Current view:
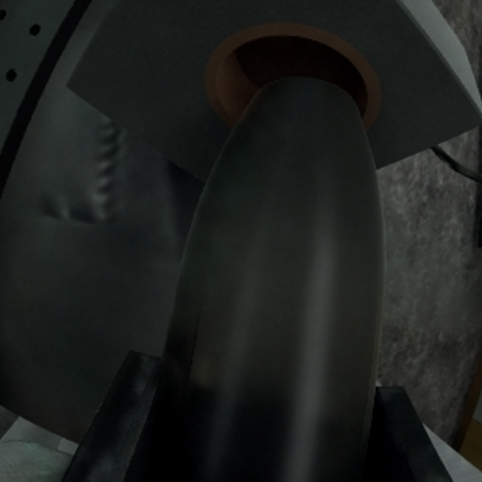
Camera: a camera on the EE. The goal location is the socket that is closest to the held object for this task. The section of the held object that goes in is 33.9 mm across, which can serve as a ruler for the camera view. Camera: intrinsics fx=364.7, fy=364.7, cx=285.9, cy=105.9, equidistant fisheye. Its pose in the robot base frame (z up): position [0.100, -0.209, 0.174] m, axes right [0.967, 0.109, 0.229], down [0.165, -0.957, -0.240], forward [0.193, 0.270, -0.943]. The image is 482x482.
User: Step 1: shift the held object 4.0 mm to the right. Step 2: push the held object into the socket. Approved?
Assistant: Not yet. That move goes the wrong way. Swing the held object's tail end 9° toward the viewer, pivoting on its leading end. Shift the held object 4.0 mm to the left. Then guide it straight in.
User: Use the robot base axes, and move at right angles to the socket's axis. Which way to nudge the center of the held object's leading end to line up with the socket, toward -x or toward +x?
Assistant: -x
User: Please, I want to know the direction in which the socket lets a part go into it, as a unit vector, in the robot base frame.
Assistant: [0.17, 0.88, -0.44]
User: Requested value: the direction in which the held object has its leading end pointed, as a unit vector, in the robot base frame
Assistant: [0.11, 0.95, -0.30]
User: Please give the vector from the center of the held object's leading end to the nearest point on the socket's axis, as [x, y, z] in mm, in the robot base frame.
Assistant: [-3.9, 0.1, -1.2]
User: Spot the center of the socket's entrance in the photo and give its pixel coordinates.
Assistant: (290, 99)
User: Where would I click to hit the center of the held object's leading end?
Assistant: (305, 106)
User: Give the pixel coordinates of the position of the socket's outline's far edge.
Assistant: (282, 145)
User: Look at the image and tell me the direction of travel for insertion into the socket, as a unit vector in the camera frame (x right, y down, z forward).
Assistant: [0.16, -0.71, 0.69]
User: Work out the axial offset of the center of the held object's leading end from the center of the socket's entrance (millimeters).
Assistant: 1.7 mm
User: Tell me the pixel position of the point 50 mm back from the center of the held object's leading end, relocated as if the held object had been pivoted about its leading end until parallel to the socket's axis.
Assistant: (267, 320)
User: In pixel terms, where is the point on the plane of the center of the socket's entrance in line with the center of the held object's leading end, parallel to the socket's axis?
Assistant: (306, 101)
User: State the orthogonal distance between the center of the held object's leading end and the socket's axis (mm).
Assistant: 4.0 mm
